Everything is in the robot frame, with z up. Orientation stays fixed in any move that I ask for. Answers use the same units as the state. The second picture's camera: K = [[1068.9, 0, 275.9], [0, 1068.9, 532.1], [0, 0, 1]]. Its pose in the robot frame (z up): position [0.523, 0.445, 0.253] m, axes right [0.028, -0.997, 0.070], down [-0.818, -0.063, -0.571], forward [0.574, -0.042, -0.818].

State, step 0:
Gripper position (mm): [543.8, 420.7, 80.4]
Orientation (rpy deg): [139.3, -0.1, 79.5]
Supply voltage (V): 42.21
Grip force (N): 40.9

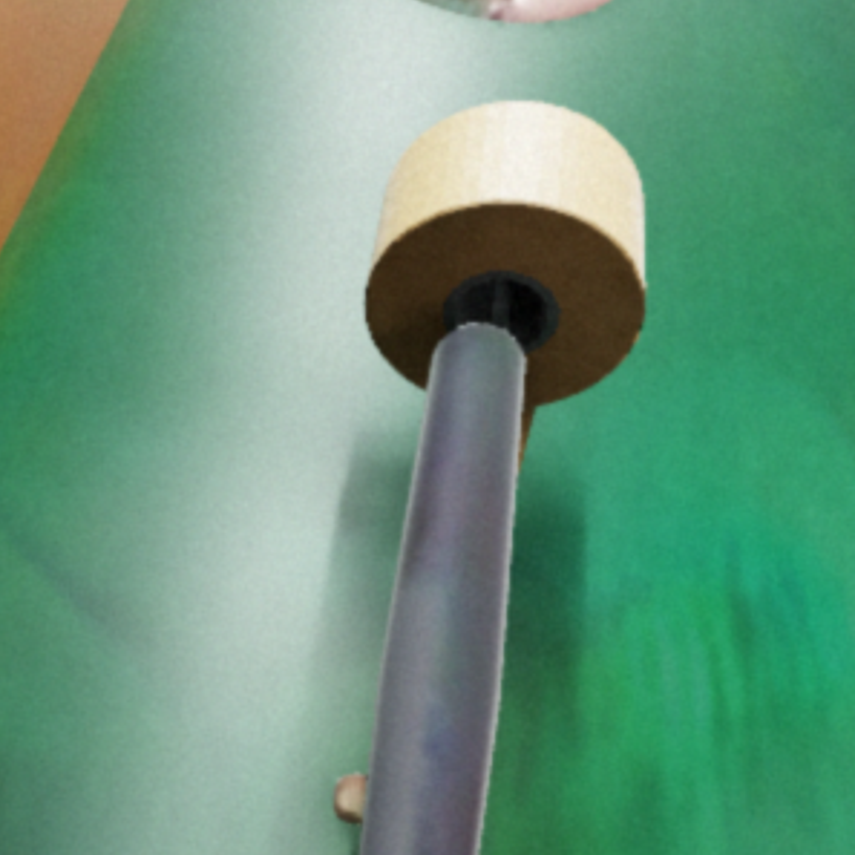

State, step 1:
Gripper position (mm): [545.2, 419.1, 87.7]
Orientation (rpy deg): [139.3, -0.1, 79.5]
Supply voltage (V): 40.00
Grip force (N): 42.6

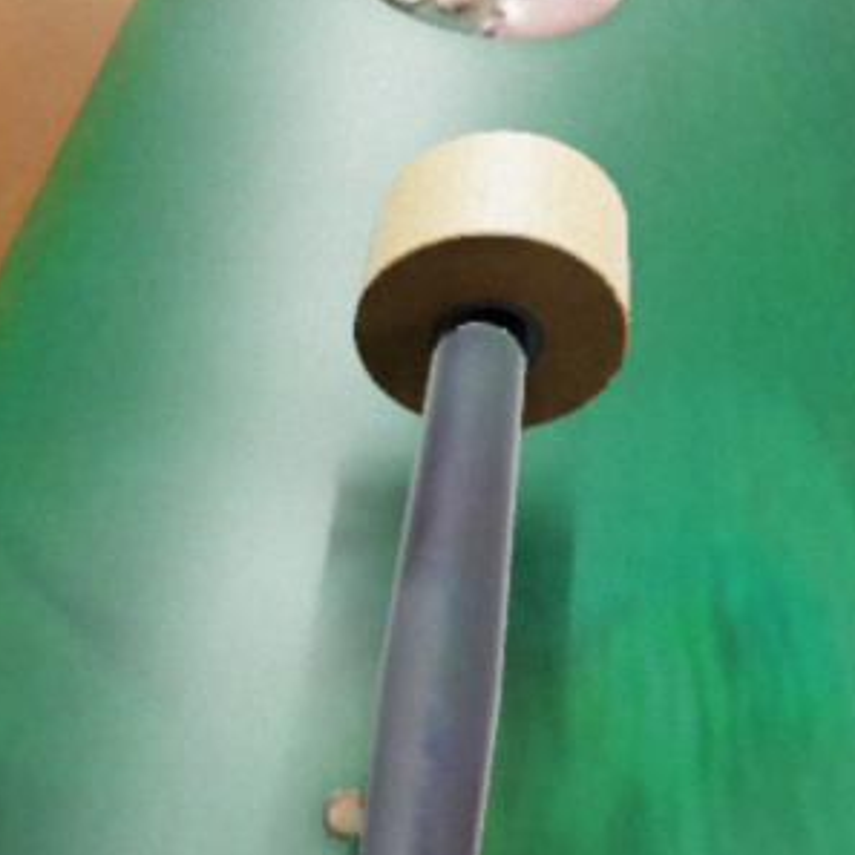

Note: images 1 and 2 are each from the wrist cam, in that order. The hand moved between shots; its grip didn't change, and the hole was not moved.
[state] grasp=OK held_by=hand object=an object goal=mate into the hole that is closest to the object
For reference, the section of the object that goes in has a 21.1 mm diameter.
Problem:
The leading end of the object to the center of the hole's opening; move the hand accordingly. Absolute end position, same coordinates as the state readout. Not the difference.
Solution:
[552.4, 415.9, 84.3]
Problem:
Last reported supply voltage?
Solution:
40.00 V
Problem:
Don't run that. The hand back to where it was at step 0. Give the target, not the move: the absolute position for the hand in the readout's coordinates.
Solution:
[543.8, 420.7, 80.4]
